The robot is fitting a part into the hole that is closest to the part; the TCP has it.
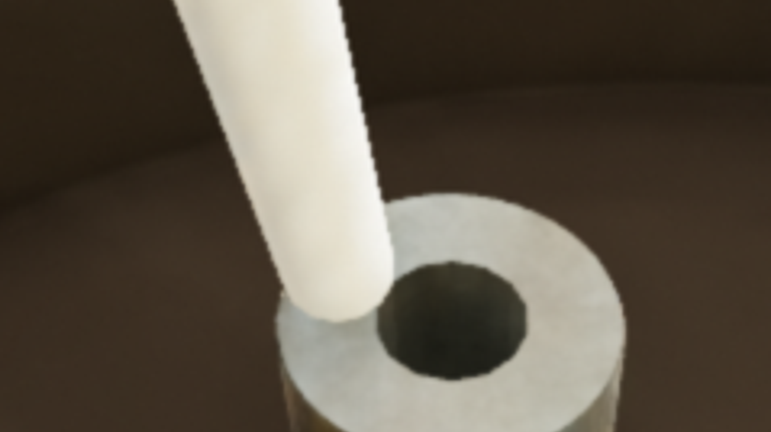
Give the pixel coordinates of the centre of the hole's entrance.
(451, 319)
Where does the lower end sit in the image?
(337, 269)
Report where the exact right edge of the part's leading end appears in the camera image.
(394, 265)
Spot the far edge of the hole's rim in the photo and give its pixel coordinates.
(446, 261)
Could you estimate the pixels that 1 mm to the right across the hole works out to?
13.8
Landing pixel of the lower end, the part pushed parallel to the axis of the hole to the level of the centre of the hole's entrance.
(341, 300)
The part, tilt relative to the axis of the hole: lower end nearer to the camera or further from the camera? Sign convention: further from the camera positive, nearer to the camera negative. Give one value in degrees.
15
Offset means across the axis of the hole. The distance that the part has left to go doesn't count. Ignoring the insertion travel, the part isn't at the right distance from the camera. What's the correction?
Bring it closer to the camera.
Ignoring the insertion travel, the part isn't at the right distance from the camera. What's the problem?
It's too far from the camera.
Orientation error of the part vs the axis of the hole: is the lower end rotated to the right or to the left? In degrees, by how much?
4° right
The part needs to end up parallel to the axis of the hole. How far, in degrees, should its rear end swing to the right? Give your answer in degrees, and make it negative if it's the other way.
4
